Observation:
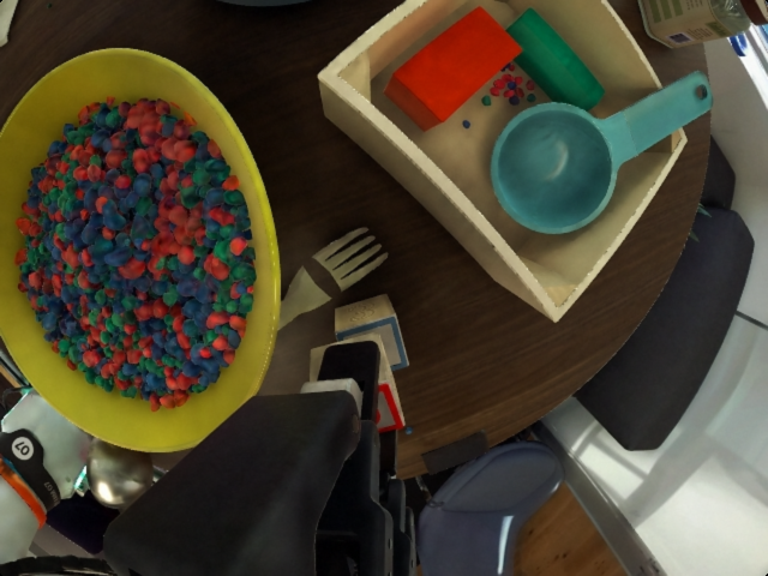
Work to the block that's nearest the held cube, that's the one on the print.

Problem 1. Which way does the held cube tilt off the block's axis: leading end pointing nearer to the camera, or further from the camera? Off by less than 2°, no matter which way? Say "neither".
Nearer
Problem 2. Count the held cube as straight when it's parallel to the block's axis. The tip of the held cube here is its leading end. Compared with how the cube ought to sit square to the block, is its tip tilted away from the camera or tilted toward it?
Toward it
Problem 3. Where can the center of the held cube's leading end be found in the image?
[353, 364]
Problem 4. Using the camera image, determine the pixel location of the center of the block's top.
[373, 351]
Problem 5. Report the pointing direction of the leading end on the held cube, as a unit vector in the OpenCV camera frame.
[-0.15, -0.50, 0.85]
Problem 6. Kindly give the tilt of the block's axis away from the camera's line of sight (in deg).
30°
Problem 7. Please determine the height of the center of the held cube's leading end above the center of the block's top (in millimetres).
10 mm
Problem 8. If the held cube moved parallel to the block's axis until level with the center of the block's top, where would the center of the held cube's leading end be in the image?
[352, 353]
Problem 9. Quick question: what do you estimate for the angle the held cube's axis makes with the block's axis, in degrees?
12°
